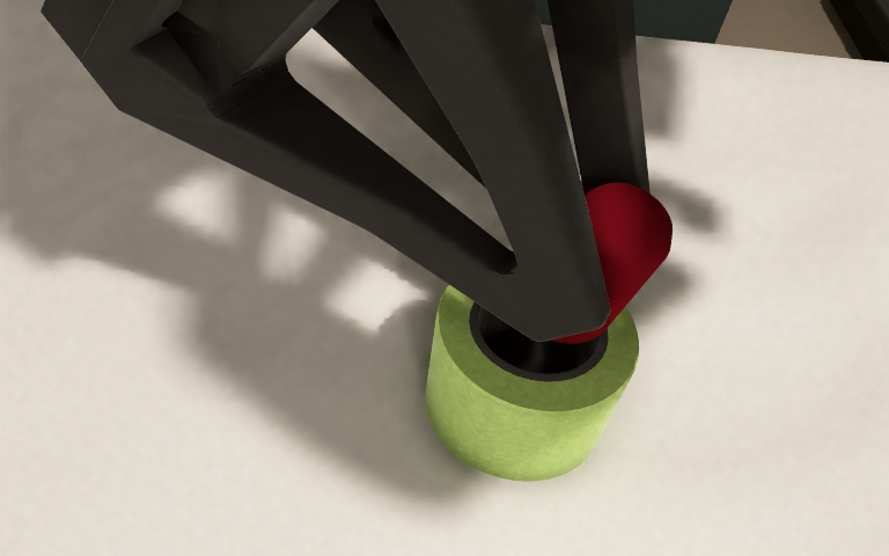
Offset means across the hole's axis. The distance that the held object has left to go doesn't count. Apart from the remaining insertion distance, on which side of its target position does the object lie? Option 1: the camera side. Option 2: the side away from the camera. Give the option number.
2
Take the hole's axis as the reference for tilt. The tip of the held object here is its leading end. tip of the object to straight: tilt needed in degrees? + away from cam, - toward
-6°
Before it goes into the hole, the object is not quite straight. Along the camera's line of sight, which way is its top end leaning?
Toward the camera
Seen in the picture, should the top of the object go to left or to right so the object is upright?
left
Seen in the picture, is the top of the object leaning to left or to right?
right
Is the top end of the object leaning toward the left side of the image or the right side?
Right side
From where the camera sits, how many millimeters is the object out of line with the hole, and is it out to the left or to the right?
2.5 mm, to the right
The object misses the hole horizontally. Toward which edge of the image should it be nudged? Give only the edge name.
left
